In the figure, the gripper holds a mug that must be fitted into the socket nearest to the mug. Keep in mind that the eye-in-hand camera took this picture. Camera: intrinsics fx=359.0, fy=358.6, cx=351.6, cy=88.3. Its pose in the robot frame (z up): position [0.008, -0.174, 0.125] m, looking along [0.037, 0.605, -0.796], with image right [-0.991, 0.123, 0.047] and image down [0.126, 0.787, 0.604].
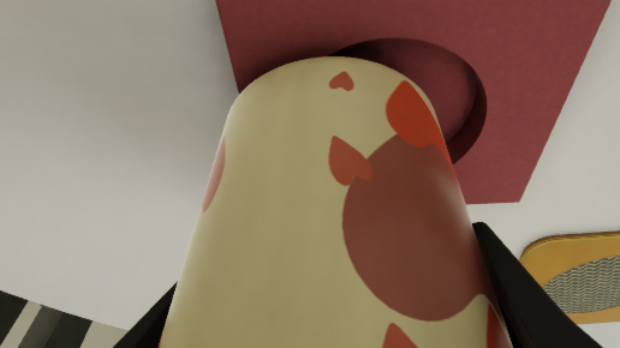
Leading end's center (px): (333, 134)
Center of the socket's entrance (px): (385, 126)
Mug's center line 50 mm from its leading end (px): (335, 265)
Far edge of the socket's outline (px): (387, 188)
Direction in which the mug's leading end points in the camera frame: [-0.05, -0.67, 0.74]
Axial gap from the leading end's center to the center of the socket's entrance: 4 mm
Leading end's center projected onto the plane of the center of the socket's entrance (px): (333, 127)
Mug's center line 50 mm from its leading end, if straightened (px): (334, 258)
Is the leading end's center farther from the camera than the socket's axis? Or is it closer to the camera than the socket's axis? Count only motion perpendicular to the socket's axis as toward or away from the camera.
Closer
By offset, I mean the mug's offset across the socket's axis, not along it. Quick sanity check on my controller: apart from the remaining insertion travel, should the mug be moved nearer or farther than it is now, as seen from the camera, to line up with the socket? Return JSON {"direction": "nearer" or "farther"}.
{"direction": "farther"}
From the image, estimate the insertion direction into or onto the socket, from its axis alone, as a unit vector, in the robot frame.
[0.00, 0.00, -1.00]
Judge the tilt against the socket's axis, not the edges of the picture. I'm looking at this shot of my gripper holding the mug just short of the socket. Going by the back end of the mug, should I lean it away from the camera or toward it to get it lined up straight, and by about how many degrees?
Toward the camera, 5°
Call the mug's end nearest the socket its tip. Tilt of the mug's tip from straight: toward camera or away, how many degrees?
Toward, 5°
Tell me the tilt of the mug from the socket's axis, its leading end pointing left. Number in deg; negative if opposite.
0
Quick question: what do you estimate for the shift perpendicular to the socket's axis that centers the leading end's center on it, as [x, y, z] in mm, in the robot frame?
[-21.0, 2.7, 0.0]
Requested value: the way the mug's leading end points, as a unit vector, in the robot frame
[0.00, -0.08, -1.00]
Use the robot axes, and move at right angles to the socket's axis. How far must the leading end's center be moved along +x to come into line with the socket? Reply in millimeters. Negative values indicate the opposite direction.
-21
